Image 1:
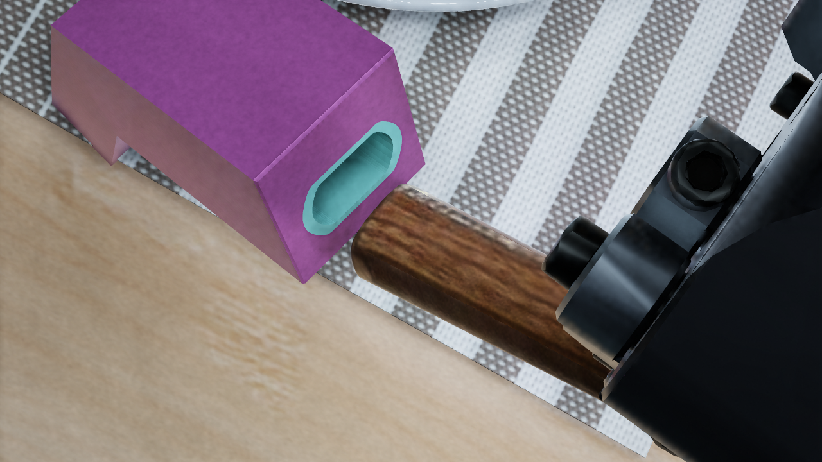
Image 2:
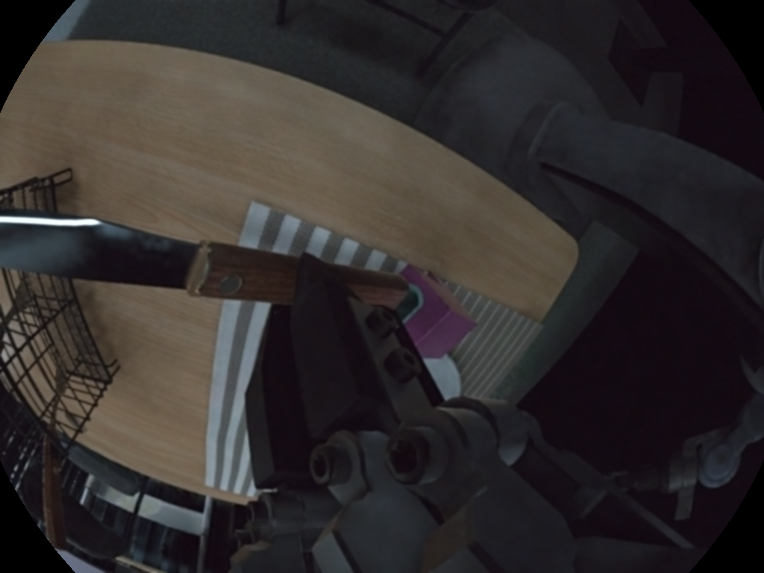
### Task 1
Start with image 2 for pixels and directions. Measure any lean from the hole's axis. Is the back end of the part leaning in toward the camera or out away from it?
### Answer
toward

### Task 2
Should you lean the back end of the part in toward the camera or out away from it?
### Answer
away

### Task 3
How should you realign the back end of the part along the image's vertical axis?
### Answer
Tilt it up

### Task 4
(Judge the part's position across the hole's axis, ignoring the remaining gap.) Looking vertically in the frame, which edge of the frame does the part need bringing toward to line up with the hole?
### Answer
The bottom edge

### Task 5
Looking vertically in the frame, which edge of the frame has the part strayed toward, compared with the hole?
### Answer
The top edge

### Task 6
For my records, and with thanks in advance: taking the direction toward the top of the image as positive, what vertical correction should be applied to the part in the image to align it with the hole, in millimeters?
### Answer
-4.4 mm
